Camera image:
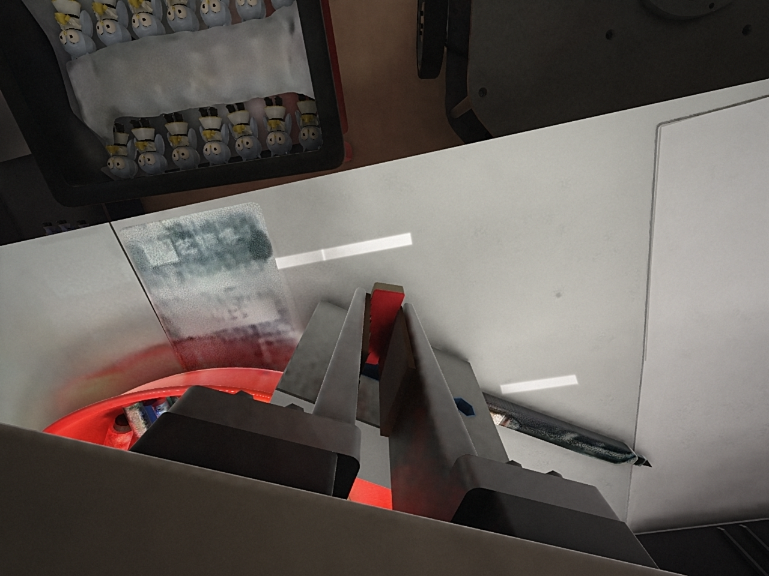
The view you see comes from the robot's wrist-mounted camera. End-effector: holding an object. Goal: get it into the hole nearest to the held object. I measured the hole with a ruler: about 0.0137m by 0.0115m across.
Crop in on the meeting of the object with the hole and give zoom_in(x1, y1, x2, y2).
zoom_in(300, 270, 430, 400)
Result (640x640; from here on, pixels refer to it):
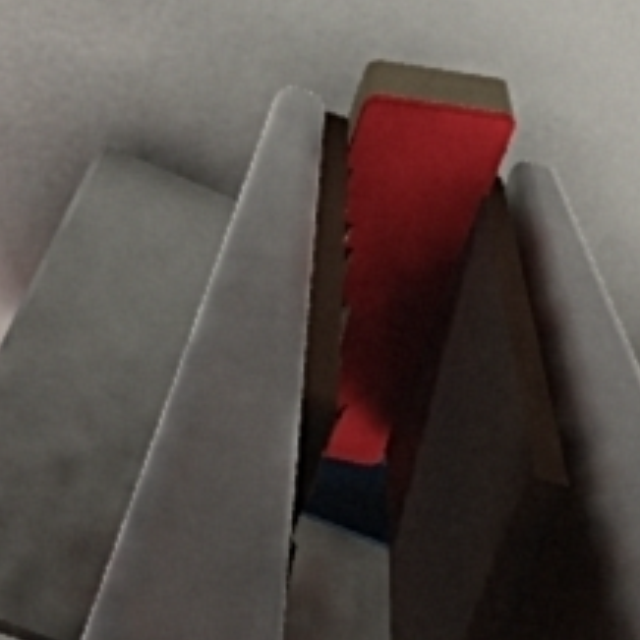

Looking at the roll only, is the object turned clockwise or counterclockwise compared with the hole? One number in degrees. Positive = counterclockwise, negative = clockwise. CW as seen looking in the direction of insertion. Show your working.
Across its leading end, its midline runs from (253, 412) to (375, 445)
Matched to the hole, that would run from (253, 411) to (375, 446)
So it's rolled about 1° counterclockwise
Final answer: 1

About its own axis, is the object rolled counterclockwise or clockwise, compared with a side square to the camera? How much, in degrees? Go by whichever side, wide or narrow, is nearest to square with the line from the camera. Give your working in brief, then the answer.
Across its leading end, its midline runs from (253, 412) to (375, 445)
Square to the camera, that would run from (254, 407) to (374, 450)
So it's rolled about 8° counterclockwise
Final answer: 8 deg counterclockwise

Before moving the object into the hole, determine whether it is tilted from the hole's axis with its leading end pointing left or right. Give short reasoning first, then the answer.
Leading end at (314, 428)
30 mm back along its center line: (423, 123)
If it were straight, that would be at (465, 142)
The difference has a component of 46.3 px left
At about 12.39 px/mm, that's 46.3 / 12.39 = 3.7 mm
Its rear end leans asin(3.7 / 30) = 7° that way, so its leading end points right
Final answer: Right

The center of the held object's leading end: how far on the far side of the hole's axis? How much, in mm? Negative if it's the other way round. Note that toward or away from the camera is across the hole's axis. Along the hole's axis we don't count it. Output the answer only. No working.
-2.7

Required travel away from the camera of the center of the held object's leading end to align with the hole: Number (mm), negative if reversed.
2.7

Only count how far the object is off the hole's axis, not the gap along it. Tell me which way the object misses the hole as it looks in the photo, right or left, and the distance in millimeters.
Left, 4.7 millimeters

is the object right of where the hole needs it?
no

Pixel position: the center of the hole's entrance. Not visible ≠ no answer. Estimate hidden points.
(344, 486)

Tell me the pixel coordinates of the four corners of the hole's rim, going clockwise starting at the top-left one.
(280, 422), (414, 476), (412, 554), (268, 497)

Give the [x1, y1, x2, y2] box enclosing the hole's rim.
[268, 422, 414, 554]

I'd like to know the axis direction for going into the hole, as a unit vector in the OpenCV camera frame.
[-0.43, 0.84, 0.33]

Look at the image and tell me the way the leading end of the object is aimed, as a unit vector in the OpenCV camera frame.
[-0.31, 0.89, 0.32]

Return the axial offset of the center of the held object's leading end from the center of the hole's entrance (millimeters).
5.4

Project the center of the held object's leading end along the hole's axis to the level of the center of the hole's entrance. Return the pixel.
(289, 476)

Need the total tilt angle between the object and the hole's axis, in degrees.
7
